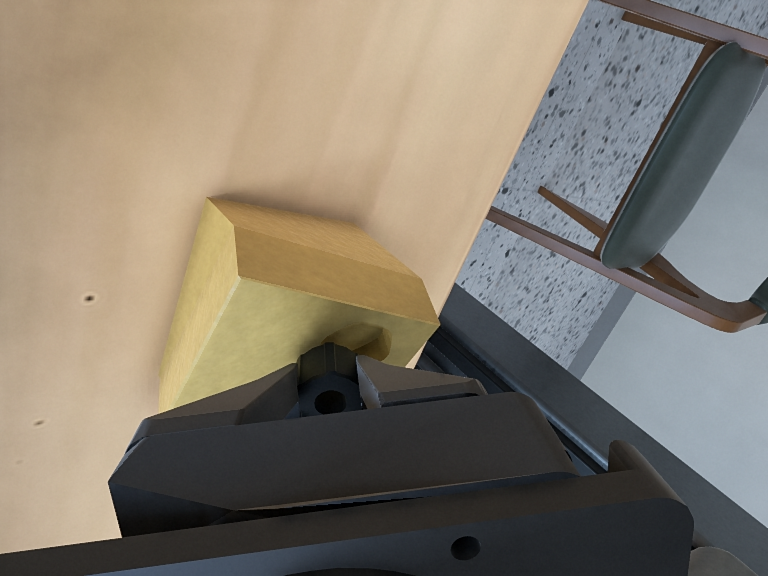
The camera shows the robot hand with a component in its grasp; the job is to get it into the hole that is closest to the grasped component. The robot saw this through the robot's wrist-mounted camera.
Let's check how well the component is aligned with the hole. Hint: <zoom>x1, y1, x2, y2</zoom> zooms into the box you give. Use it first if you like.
<zoom>220, 230, 460, 470</zoom>
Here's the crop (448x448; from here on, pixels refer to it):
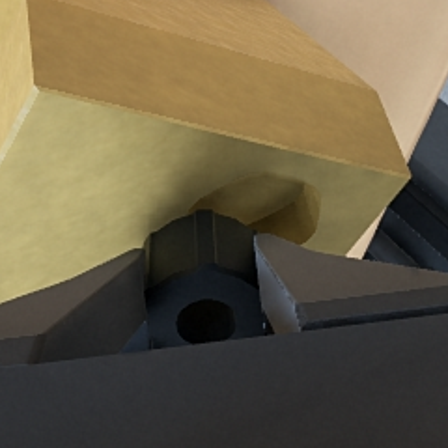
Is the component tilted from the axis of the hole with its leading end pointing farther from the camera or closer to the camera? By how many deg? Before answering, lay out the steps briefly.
If it were straight, the component would be seen about 53° from end-on
It's seen about 37° from end-on
Its back end leans 53 - 37 = 16° closer to the camera, so its leading end points farther from the camera
Answer: Farther, 16 deg
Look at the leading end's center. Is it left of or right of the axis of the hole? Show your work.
Leading end at [203, 259], hole at [253, 222]
Gap along the axis ≈ 4.6 mm
Pushed straight in, it lands at [199, 238]
Its miss has a component of 56.9 px left
Scale that way ≈ 5.96 px/mm
Offset = 56.9 / 5.96 = 9.5 mm
Answer: Left
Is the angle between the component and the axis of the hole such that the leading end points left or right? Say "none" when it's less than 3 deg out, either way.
Right
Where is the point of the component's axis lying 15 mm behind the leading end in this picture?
[206, 319]
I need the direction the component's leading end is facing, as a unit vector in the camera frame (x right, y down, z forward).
[-0.11, -0.49, 0.86]
